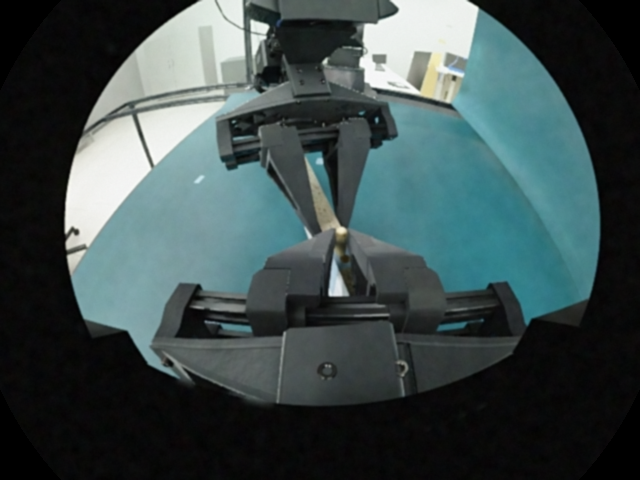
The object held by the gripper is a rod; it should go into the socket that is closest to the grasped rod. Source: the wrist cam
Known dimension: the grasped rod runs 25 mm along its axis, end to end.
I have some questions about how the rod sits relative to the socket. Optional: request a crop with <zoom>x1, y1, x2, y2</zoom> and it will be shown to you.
<zoom>310, 190, 410, 290</zoom>
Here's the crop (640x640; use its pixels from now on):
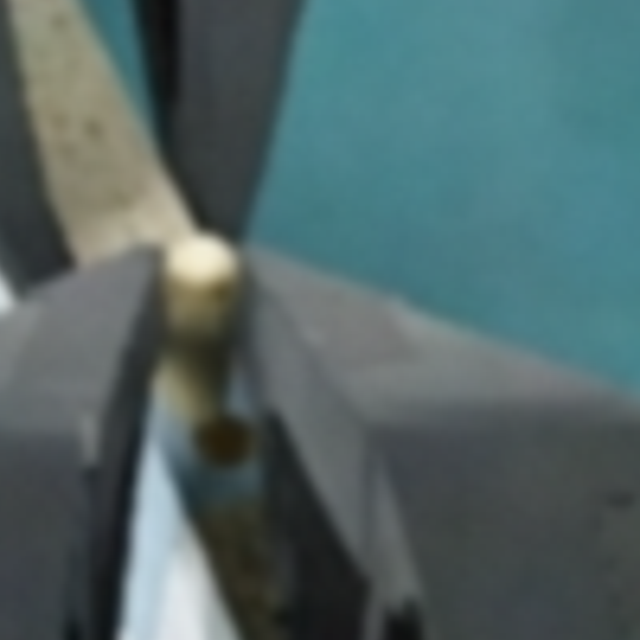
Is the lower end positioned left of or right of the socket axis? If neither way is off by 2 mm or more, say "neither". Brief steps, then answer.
Lower end at (195, 402), socket at (224, 439)
Gap along the axis ≈ 1.6 mm
Pushed straight in, it lands at (194, 410)
Its miss has a component of 34.7 px left
Scale that way ≈ 8.53 px/mm
Offset = 34.7 / 8.53 = 4.1 mm
=> Left
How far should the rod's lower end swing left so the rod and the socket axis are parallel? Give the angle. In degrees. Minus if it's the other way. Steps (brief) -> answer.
Lower end at (195, 402)
20 mm back along its center line: (200, 291)
If it were straight, that would be at (214, 288)
The difference has a component of 12.9 px left
At about 9.33 px/mm, that's 12.9 / 9.33 = 1.4 mm
Its rear end leans asin(1.4 / 20) = 4° that way, so its lower end points right
=> 4
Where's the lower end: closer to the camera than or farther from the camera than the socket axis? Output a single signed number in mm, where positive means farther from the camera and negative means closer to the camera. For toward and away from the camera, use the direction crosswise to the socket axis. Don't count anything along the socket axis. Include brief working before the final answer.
Lower end at (195, 402), socket at (224, 439)
Gap along the axis ≈ 1.6 mm
Pushed straight in, it lands at (194, 410)
Its miss has a component of 22.6 px farther from the camera
Scale that way ≈ 6.77 px/mm
Offset = 22.6 / 6.77 = 3.3 mm
=> 3.3
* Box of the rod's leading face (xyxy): [161, 375, 229, 430]
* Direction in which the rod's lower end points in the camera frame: [0.04, 0.64, 0.77]
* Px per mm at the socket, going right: 8.6
